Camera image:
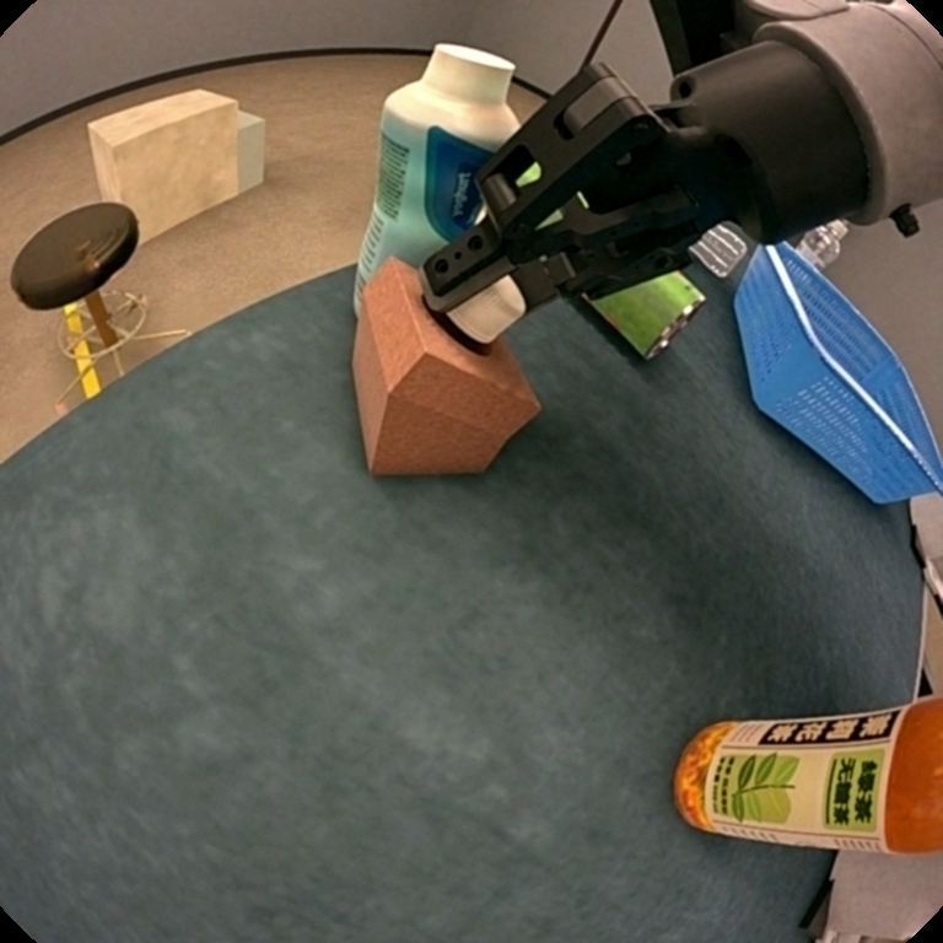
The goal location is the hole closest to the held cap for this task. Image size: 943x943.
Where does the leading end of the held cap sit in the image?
(461, 306)
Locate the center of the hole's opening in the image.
(457, 322)
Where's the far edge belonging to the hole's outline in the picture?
(466, 313)
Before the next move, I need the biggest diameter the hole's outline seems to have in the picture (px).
92 px
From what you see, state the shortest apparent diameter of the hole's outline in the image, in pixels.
28 px
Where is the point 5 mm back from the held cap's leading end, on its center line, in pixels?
(470, 299)
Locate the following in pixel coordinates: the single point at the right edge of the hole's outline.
(491, 354)
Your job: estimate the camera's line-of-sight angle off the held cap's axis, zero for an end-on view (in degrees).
71 deg
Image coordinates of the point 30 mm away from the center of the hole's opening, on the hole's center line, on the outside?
(504, 275)
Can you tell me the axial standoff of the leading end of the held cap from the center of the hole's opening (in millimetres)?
6.1 mm
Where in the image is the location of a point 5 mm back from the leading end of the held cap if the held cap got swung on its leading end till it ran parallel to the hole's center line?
(469, 298)
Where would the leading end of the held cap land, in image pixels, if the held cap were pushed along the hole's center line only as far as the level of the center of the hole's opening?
(452, 316)
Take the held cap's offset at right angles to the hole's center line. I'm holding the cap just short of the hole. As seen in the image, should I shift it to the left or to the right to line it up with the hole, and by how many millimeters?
To the right, 3.7 mm
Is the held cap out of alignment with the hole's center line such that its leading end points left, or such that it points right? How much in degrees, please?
Left, 7 deg
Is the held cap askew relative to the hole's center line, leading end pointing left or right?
Left
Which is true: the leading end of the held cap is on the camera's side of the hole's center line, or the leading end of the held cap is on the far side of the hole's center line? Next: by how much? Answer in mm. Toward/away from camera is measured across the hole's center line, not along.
Far side, 2.4 mm
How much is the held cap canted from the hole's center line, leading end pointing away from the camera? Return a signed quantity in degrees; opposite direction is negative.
4
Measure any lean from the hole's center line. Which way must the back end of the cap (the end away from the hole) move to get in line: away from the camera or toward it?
Away from the camera
